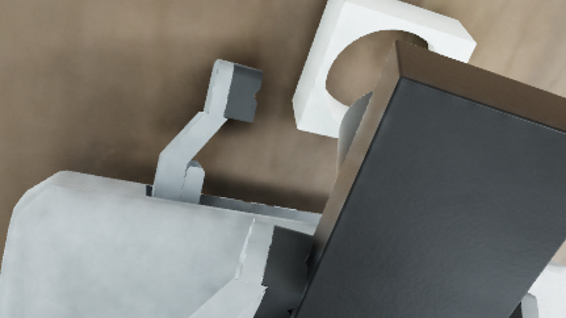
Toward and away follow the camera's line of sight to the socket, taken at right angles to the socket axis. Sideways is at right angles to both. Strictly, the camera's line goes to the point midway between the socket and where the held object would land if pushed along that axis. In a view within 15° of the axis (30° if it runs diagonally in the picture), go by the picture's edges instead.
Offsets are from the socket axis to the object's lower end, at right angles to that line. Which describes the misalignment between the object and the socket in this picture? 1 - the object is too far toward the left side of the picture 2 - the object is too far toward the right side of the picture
1
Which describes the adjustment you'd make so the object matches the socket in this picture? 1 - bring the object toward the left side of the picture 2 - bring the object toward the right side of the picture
2
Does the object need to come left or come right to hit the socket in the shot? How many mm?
Right, 3.1 mm
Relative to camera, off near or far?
Far
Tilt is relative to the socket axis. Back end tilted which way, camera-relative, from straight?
Toward the camera.
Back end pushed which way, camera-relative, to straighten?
Away from the camera.
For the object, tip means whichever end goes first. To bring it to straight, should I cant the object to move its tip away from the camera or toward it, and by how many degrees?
Tip toward the camera, 6°
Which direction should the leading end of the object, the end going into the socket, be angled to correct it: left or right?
left
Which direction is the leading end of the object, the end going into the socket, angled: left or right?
right
